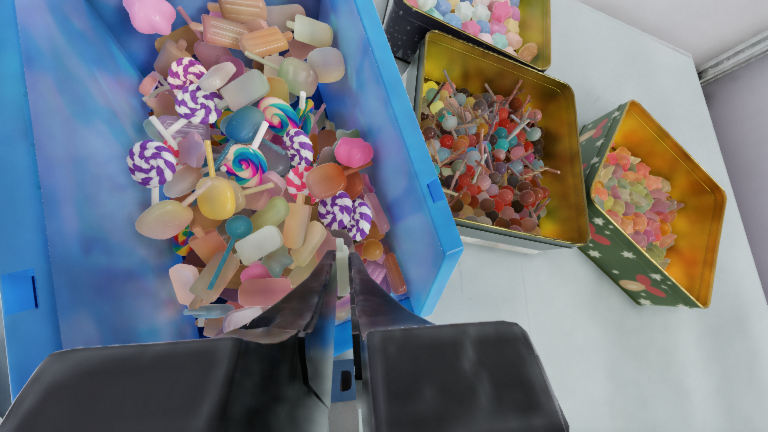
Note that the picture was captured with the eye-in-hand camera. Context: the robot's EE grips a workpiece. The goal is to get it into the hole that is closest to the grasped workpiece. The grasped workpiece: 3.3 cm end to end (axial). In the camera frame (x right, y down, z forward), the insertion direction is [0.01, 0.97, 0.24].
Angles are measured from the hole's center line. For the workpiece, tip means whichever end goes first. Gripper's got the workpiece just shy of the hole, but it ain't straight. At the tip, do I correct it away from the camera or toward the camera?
Toward
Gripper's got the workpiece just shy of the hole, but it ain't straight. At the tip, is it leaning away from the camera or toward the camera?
Away
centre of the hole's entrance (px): (346, 380)
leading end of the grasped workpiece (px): (344, 291)
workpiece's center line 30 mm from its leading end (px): (341, 243)
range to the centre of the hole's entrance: 19.1 cm
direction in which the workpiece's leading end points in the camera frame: [-0.02, 0.92, 0.39]
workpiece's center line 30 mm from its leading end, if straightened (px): (341, 239)
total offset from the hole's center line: 1.9 mm
